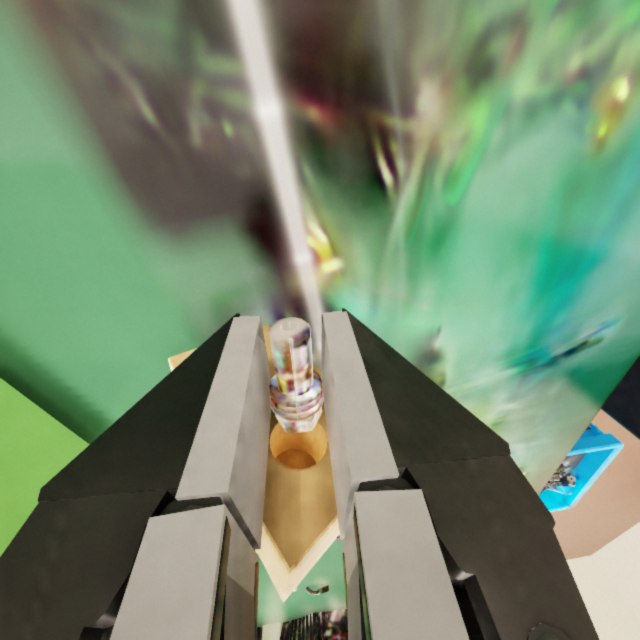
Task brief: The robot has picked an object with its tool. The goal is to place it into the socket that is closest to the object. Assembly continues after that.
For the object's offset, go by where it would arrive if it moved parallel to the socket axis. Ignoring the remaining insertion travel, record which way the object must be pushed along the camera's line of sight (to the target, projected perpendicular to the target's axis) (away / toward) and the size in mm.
Toward, 5 mm
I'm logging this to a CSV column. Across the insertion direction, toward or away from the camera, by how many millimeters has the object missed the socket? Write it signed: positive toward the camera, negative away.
-5
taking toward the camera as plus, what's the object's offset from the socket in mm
-5 mm
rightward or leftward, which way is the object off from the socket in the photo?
leftward
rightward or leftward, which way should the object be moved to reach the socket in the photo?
rightward
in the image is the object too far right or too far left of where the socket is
too far left
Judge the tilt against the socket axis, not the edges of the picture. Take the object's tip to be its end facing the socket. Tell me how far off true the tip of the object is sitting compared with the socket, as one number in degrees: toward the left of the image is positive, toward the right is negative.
-9.2°
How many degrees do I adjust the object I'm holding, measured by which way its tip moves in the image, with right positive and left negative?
-9.2°
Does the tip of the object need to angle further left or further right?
Further left
